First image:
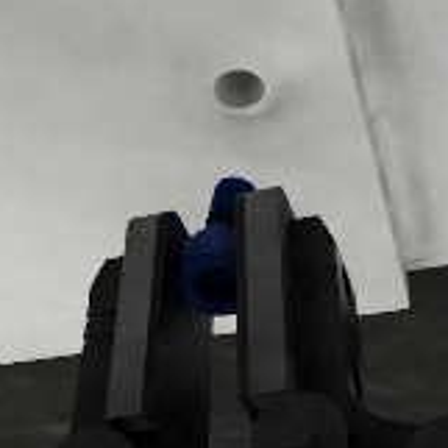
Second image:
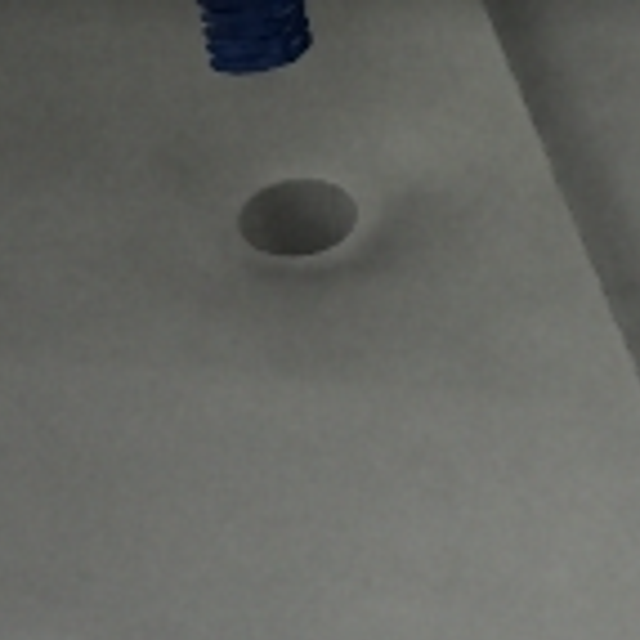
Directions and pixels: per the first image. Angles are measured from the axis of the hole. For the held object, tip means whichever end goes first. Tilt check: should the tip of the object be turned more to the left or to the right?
left
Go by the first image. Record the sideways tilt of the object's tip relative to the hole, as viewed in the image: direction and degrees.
Right, 6°
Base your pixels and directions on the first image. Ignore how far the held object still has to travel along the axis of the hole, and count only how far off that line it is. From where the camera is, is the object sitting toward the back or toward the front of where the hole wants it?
back
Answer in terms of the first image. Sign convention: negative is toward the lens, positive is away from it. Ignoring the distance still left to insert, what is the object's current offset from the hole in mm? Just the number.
5.4
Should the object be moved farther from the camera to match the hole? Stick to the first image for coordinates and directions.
No
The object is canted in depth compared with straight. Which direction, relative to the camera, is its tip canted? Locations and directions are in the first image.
Away from the camera
